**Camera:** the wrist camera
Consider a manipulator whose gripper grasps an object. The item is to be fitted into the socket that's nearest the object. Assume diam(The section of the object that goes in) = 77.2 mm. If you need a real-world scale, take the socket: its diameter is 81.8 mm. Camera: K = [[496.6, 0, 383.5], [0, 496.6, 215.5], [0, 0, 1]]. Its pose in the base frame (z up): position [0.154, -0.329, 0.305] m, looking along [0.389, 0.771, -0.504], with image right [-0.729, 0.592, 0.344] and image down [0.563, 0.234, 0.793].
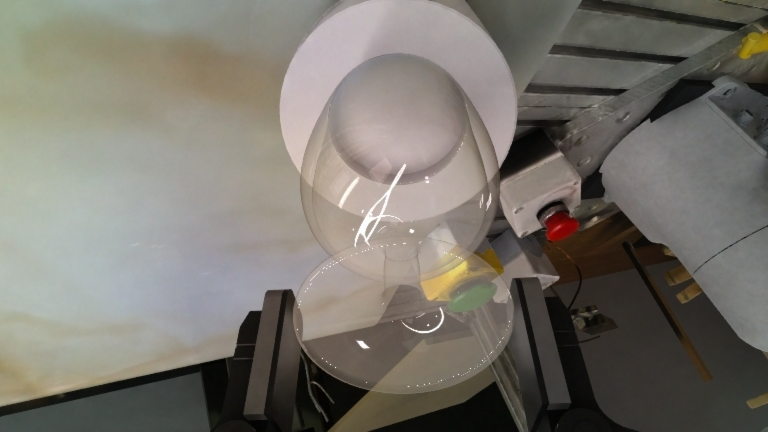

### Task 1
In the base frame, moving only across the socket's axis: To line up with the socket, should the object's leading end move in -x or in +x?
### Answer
+x
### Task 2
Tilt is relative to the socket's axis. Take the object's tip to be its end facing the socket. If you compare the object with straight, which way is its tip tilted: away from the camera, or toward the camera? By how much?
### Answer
Toward the camera, 2.5 degrees
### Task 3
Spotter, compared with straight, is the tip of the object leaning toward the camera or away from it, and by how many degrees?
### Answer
Toward the camera, 2.5°
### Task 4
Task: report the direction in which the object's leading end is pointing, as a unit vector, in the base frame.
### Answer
[-0.02, 0.50, -0.87]
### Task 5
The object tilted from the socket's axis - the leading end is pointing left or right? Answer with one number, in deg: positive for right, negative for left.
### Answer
-0.6
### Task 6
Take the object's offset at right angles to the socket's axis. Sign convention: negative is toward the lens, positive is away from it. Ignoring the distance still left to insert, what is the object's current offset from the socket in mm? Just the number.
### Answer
-13
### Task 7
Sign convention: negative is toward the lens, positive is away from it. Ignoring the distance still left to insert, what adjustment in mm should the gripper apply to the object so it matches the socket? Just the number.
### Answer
13
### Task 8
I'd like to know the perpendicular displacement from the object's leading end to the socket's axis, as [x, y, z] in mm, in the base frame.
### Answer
[9.0, 8.2, 5.1]
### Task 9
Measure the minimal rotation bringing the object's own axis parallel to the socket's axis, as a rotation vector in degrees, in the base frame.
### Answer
[2, -1, -1]
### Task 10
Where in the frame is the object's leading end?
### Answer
(397, 124)
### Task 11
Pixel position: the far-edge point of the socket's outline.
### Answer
(397, 185)
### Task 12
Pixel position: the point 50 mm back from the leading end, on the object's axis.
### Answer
(399, 173)
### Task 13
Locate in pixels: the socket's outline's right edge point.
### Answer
(467, 124)
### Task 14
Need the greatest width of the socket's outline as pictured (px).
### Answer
140 px
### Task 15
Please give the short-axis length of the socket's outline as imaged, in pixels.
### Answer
131 px
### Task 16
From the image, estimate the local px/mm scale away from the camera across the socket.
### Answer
1.6
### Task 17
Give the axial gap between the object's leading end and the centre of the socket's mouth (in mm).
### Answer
31 mm
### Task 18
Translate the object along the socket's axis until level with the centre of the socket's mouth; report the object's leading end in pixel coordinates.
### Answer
(398, 102)
